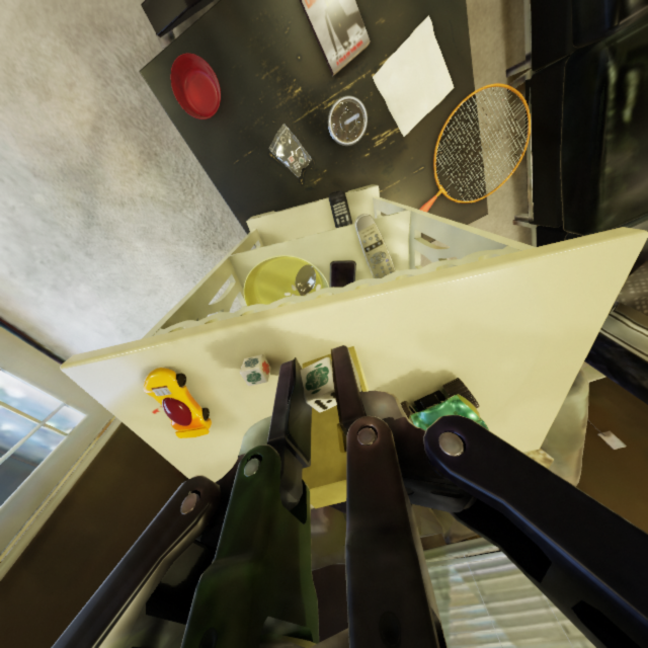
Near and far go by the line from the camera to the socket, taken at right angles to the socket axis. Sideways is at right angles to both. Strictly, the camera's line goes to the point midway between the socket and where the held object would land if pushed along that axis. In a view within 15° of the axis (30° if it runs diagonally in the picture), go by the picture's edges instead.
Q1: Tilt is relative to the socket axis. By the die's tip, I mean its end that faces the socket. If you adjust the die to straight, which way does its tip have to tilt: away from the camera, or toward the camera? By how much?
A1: Toward the camera, 18 degrees
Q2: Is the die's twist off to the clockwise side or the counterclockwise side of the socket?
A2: counterclockwise
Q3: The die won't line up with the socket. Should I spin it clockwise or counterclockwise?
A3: Spin it 7° clockwise.
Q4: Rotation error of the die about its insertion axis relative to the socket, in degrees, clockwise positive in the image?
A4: -7
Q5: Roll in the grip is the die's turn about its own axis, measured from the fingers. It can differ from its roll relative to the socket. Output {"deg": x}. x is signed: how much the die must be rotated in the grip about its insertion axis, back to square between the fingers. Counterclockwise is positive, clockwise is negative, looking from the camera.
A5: {"deg": -9}
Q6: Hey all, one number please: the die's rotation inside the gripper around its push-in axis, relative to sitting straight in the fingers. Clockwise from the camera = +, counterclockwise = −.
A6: -9°
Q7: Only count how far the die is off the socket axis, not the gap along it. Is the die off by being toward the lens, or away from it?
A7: Away from the lens, 4 mm.
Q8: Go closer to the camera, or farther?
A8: Closer.
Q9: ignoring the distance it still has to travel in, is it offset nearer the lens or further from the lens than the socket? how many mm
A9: further from the lens, 4 mm
